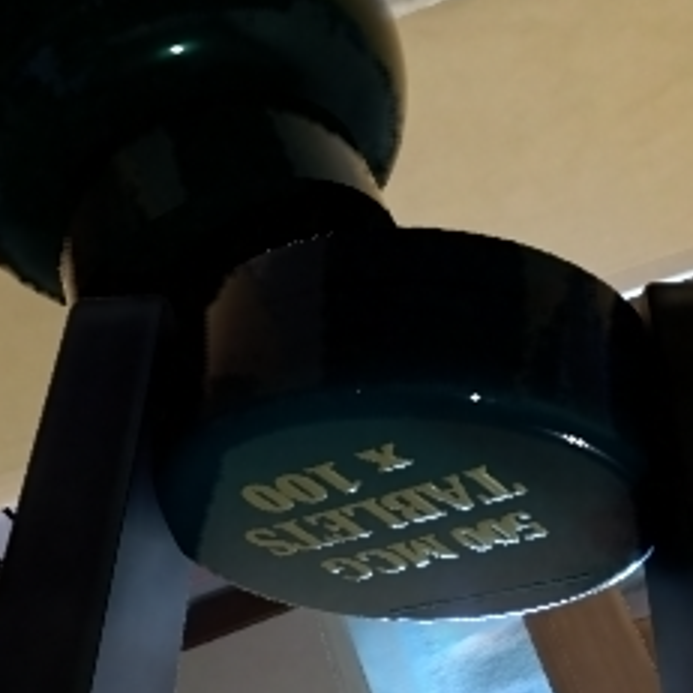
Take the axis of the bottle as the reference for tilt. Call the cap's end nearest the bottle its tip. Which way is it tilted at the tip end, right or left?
right
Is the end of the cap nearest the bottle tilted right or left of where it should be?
right
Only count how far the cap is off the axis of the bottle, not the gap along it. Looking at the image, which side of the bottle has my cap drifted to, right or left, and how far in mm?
Right, 11 mm
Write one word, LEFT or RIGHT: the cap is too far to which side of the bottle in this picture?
RIGHT
